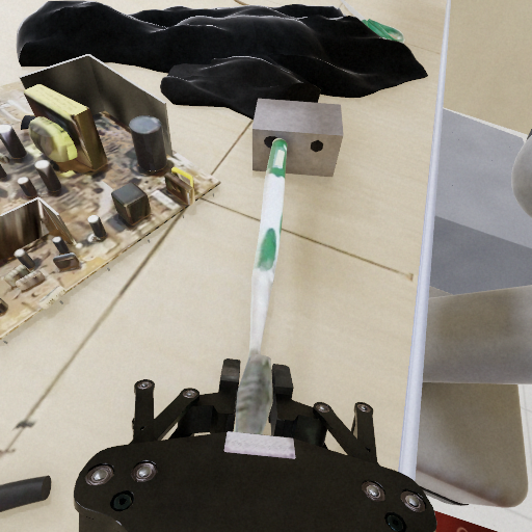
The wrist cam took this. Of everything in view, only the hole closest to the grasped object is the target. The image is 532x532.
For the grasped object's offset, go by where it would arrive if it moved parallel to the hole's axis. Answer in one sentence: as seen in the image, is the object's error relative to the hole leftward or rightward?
Its error is rightward.
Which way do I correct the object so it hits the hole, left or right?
left
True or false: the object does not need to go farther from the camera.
False
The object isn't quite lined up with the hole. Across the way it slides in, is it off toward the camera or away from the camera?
toward
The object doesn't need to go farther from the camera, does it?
Yes, it does.
